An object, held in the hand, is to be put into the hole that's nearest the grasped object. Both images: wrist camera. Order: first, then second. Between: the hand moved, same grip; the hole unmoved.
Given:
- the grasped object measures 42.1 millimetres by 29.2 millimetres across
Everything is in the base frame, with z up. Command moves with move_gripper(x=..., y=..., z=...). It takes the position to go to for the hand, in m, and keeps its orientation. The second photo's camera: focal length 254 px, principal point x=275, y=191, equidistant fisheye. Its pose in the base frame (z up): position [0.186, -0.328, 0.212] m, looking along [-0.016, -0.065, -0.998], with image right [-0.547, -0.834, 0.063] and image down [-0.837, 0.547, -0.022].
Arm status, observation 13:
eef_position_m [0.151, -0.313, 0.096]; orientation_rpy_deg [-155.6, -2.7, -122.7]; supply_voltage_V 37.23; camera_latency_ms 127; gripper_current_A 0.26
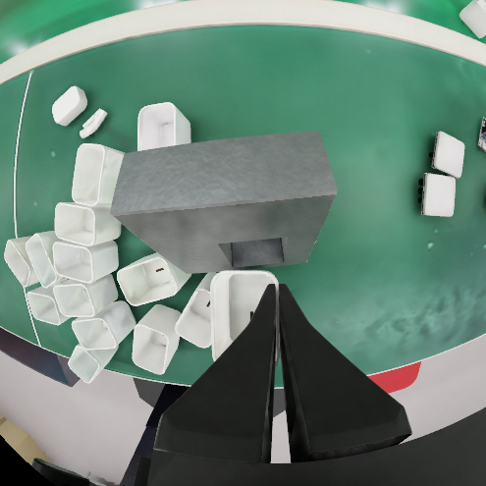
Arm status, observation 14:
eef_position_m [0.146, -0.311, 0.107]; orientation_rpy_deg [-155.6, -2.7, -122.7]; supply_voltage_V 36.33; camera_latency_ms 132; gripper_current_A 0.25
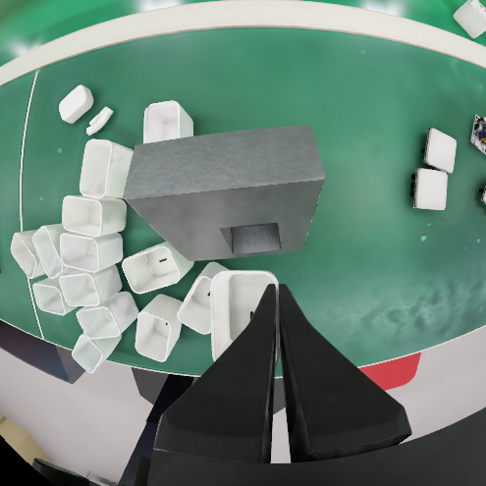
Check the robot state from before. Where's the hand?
[0.146, -0.311, 0.107]

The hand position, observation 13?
[0.151, -0.313, 0.096]

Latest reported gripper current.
0.25 A
